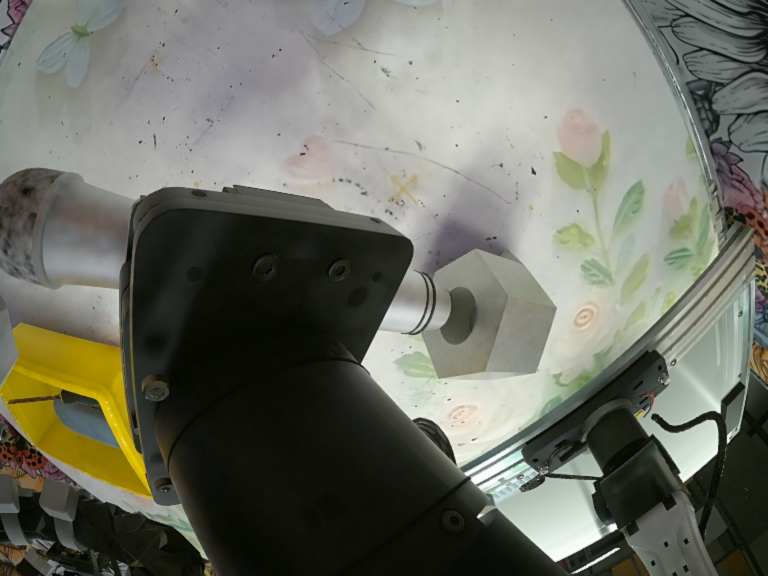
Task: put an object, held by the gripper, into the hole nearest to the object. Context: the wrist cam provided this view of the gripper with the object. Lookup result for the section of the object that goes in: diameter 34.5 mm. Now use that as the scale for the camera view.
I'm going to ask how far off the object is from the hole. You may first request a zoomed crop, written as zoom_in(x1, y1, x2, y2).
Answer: zoom_in(340, 240, 490, 390)
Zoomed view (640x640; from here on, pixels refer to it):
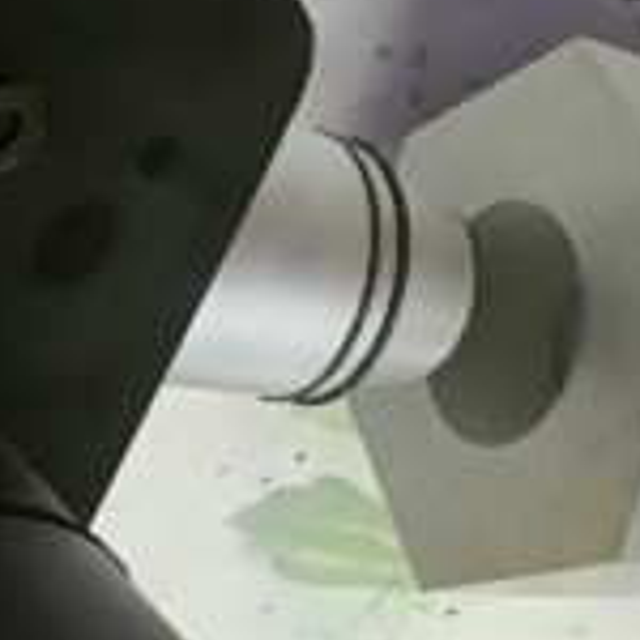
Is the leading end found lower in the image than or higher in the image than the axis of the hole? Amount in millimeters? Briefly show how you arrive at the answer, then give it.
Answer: Leading end at (422, 289), hole at (498, 322)
Gap along the axis ≈ 15.5 mm
Pushed straight in, it lands at (511, 306)
Its miss has a component of 18.4 px up in the image
Scale that way ≈ 7.17 px/mm
Offset = 18.4 / 7.17 = 2.6 mm
Final answer: Higher, 2.6 mm
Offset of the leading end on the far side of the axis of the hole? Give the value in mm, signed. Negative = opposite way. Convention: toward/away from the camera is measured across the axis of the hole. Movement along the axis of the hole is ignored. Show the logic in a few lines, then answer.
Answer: Leading end at (422, 289), hole at (498, 322)
Gap along the axis ≈ 15.5 mm
Pushed straight in, it lands at (511, 306)
Its miss has a component of 9.8 px toward the camera
Scale that way ≈ 4.45 px/mm
Offset = 9.8 / 4.45 = 2.2 mm
Final answer: -2.2
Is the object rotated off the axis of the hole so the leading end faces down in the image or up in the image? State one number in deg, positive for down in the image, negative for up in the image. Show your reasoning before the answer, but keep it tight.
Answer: Leading end at (422, 289)
20 mm back along its center line: (299, 266)
If it were straight, that would be at (294, 266)
The difference has a component of 1.4 px up in the image
At about 7.95 px/mm, that's 1.4 / 7.95 = 0.2 mm
Its tail end leans asin(0.2 / 20) = 1° that way, so its leading end points down in the image
Final answer: 1
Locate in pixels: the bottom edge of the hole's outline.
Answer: (475, 445)
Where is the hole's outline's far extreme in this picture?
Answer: (426, 309)
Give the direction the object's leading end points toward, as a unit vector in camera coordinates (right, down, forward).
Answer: [0.86, 0.18, 0.48]
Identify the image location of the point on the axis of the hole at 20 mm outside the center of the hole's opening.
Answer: (382, 302)
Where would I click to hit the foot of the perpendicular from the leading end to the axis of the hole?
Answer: (409, 307)
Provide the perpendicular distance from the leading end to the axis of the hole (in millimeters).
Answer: 3.4 mm
